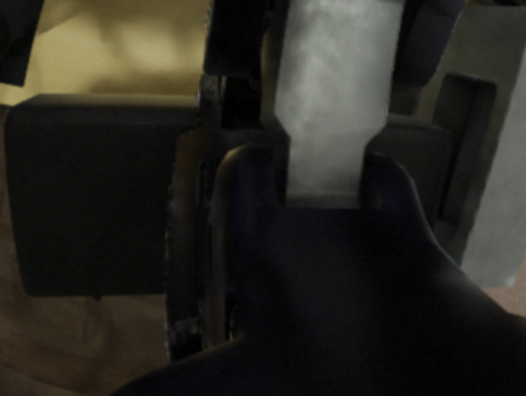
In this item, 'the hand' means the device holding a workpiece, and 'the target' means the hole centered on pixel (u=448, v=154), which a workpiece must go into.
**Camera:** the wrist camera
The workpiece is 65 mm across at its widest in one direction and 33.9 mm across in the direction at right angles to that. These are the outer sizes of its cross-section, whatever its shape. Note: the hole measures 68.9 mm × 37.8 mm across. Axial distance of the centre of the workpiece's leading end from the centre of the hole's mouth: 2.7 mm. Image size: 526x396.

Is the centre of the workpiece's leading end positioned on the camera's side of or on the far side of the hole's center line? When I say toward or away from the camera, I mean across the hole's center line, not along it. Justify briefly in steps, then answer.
Leading end at (422, 197), hole at (448, 154)
Gap along the axis ≈ 2.7 mm
Pushed straight in, it lands at (427, 197)
Its miss has a component of 15.1 px away from the camera
Scale that way ≈ 1.36 px/mm
Offset = 15.1 / 1.36 = 11.1 mm
=> far side
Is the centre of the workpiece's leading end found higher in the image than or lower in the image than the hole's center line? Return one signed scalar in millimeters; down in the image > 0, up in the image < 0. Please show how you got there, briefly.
Leading end at (422, 197), hole at (448, 154)
Gap along the axis ≈ 2.7 mm
Pushed straight in, it lands at (427, 197)
Its miss has a component of 45.2 px down in the image
Scale that way ≈ 2.36 px/mm
Offset = 45.2 / 2.36 = 19.2 mm
=> +19.2
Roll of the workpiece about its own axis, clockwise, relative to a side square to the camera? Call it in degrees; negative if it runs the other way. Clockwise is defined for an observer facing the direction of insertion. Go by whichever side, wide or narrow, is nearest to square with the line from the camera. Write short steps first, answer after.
Across its leading end, its midline runs from (408, 261) to (437, 127)
Square to the camera, that would run from (420, 268) to (423, 125)
So it's rolled about 19° clockwise
=> +19
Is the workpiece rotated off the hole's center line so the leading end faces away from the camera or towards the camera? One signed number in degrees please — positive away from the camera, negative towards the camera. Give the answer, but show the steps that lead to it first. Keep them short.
Leading end at (422, 197)
50 mm back along its center line: (311, 194)
If it were straight, that would be at (312, 186)
The difference has a component of 0.3 px away from the camera
At about 0.87 px/mm, that's 0.3 / 0.87 = 0.3 mm
Its back end leans asin(0.3 / 50) = 0° that way
=> 0
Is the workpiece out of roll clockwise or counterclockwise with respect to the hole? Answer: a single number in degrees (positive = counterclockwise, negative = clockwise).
0
